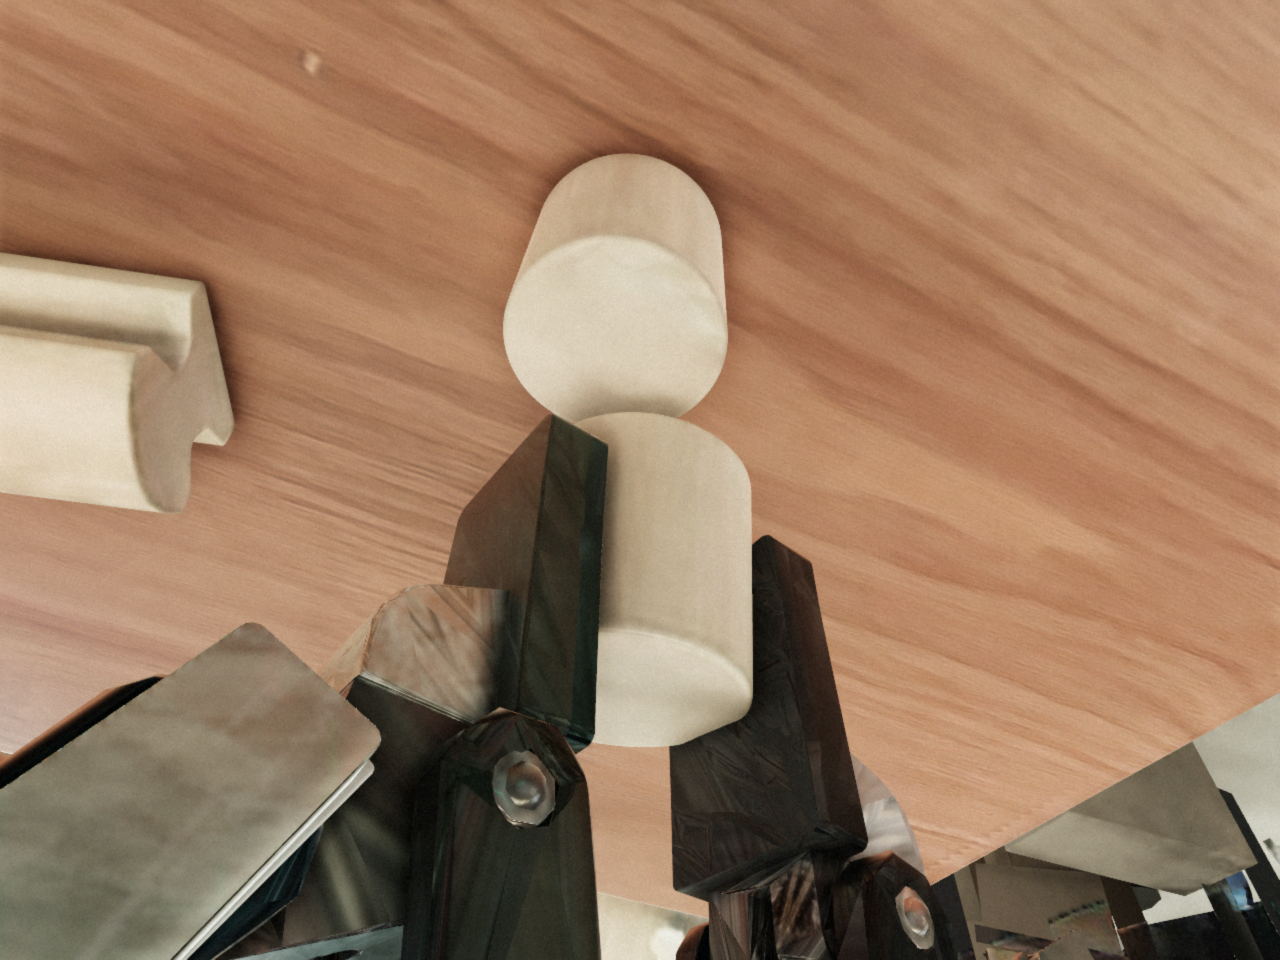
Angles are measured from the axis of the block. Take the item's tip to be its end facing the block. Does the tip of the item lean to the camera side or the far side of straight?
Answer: It leans to the camera side, by 8°.

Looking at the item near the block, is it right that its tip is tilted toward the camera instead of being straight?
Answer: Yes

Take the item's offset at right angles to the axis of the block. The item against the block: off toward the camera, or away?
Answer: away

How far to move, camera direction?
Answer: 16.3 mm toward the camera.

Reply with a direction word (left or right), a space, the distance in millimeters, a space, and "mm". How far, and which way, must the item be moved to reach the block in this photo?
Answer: left 5.1 mm

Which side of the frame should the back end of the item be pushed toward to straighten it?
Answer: Right

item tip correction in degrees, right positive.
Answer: -2
